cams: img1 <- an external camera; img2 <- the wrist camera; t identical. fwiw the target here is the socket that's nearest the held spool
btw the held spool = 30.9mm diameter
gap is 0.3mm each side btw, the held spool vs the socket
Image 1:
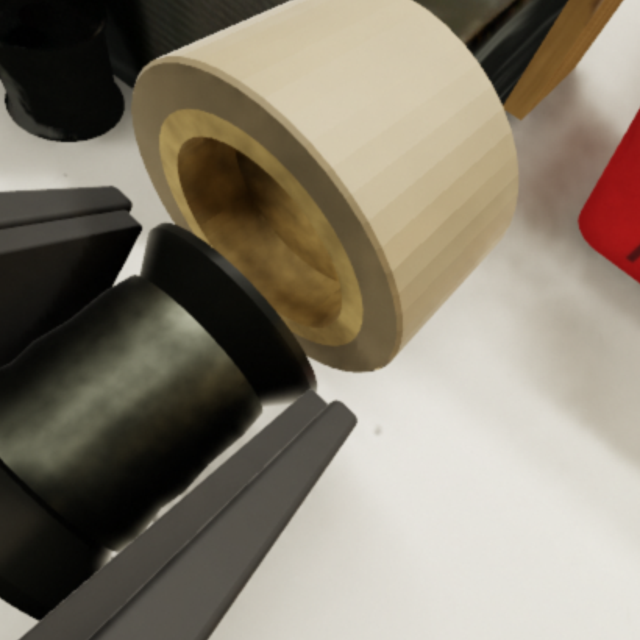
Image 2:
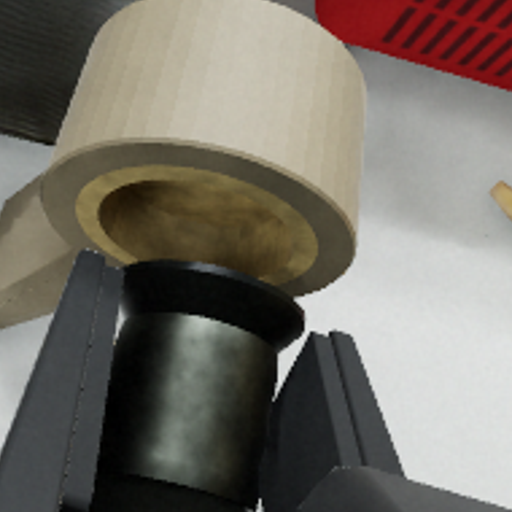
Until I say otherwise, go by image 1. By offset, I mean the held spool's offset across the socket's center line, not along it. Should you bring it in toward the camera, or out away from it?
In toward the camera

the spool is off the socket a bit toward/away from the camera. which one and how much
away, 2.3 mm

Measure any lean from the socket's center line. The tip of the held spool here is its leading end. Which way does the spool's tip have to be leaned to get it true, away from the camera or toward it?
Away

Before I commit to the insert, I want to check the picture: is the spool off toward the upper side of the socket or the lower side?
It's off toward the lower side in the picture.

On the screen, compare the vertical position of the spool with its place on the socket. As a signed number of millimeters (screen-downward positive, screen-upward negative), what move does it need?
-6.3 mm
